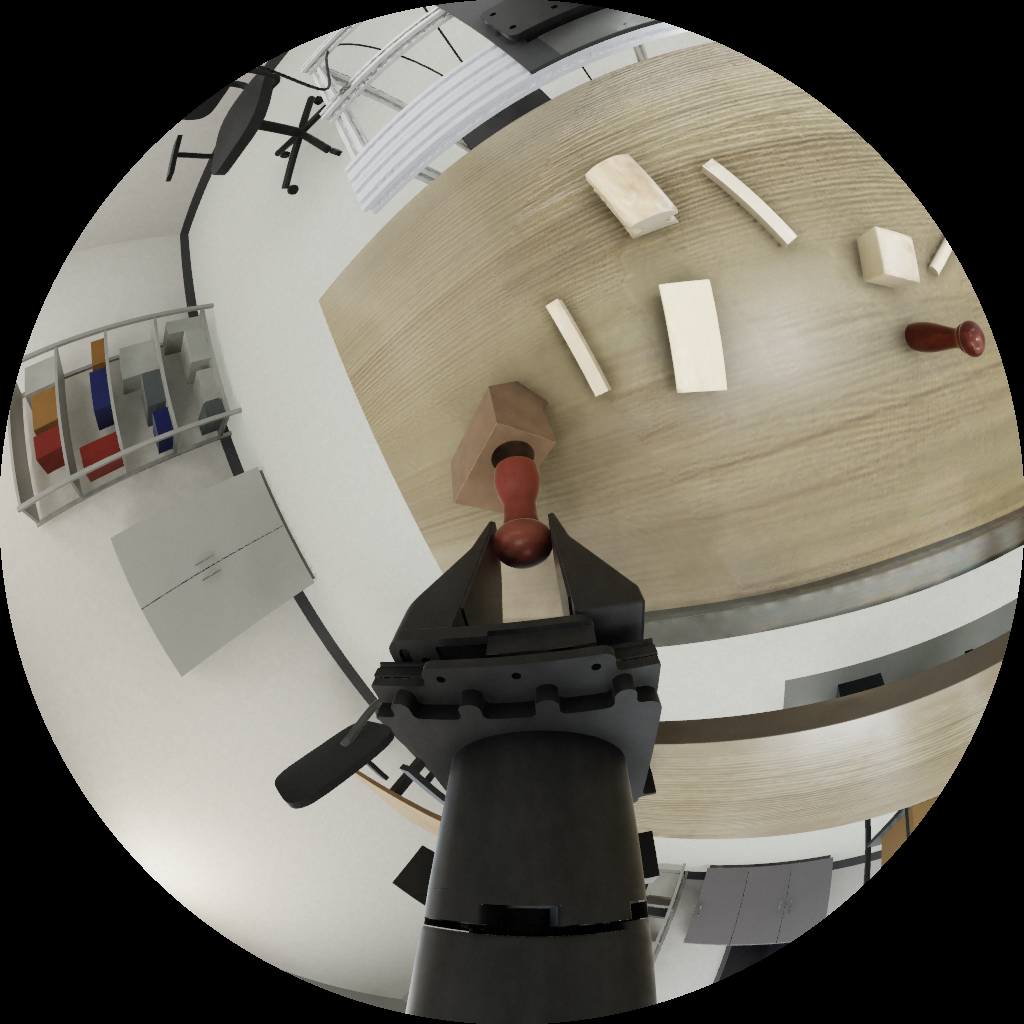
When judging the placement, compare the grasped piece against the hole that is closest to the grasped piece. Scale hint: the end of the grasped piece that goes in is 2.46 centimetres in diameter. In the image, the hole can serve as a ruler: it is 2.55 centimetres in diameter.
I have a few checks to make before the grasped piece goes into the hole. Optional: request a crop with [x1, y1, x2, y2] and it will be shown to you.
[400, 370, 610, 580]
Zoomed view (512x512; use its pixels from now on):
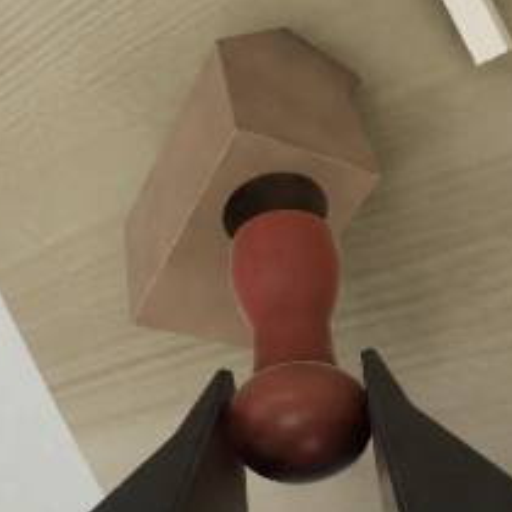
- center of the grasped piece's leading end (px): (283, 248)
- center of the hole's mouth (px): (275, 214)
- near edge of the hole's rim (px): (265, 173)
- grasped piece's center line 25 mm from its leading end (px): (291, 333)
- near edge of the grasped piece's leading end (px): (274, 208)
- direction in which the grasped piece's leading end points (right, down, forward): [-0.06, -0.77, 0.63]
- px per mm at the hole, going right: 4.2
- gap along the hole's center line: 15.9 mm
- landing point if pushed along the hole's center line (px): (272, 202)
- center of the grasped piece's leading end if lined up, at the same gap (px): (286, 259)
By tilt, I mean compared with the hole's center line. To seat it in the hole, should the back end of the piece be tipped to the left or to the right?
right
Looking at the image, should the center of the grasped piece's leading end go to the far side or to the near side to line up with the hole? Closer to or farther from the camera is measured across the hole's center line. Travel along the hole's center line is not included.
far side
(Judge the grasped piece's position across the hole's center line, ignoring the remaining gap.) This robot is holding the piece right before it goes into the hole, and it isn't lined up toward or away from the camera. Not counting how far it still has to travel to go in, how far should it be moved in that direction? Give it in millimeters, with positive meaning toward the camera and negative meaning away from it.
-3.7 mm
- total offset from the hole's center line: 3.7 mm
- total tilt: 5.9°
